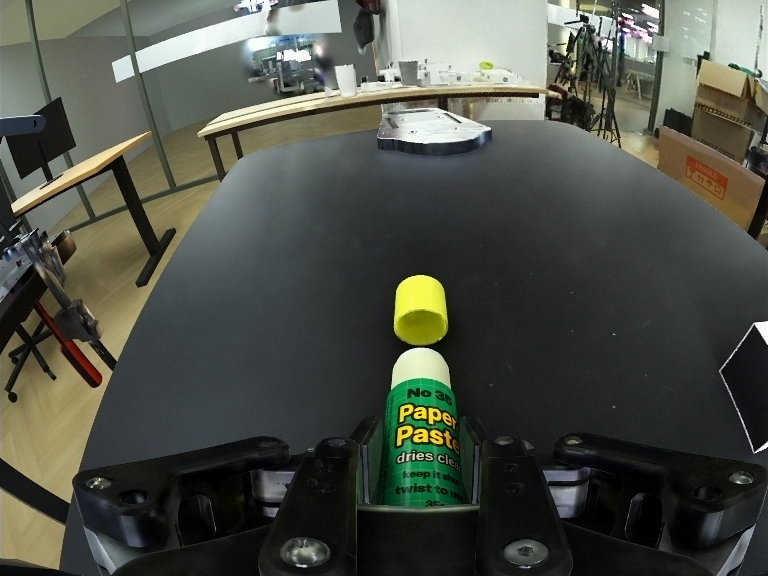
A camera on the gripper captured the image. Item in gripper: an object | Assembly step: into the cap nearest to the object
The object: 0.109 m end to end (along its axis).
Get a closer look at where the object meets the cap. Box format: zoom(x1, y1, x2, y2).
zoom(150, 196, 530, 576)
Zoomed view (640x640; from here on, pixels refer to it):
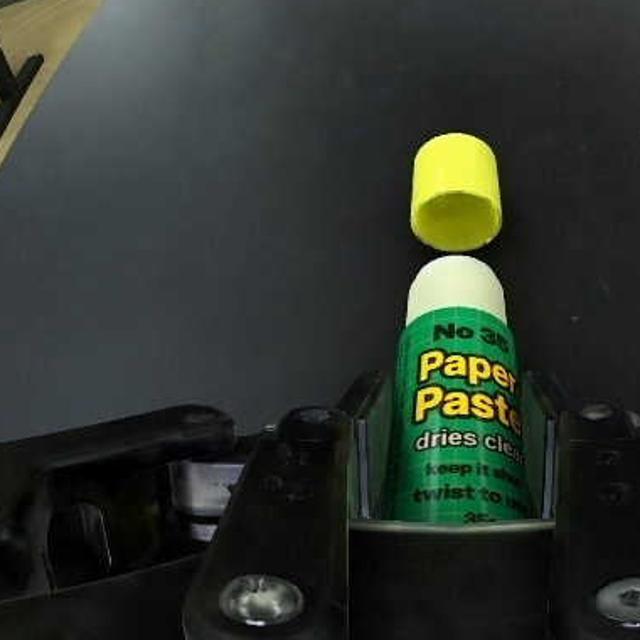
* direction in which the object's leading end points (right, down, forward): [0.08, -0.46, 0.89]

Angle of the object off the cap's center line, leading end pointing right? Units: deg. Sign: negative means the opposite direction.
0

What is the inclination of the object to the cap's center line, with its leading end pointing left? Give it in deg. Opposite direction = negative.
0
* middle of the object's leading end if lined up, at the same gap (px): (457, 295)
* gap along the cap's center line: 29.4 mm
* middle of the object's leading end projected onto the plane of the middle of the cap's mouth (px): (455, 214)
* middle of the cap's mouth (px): (456, 222)

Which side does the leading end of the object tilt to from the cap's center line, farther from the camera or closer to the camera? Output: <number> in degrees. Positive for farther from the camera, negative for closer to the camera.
13

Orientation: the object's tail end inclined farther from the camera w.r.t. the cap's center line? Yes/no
no
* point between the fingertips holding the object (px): (456, 412)
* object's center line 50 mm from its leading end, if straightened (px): (455, 449)
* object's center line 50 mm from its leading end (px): (456, 427)
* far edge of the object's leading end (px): (456, 318)
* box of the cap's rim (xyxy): [415, 193, 497, 249]

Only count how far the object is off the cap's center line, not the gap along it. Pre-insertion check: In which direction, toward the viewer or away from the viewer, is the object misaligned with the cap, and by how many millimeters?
Toward the viewer, 3.7 mm
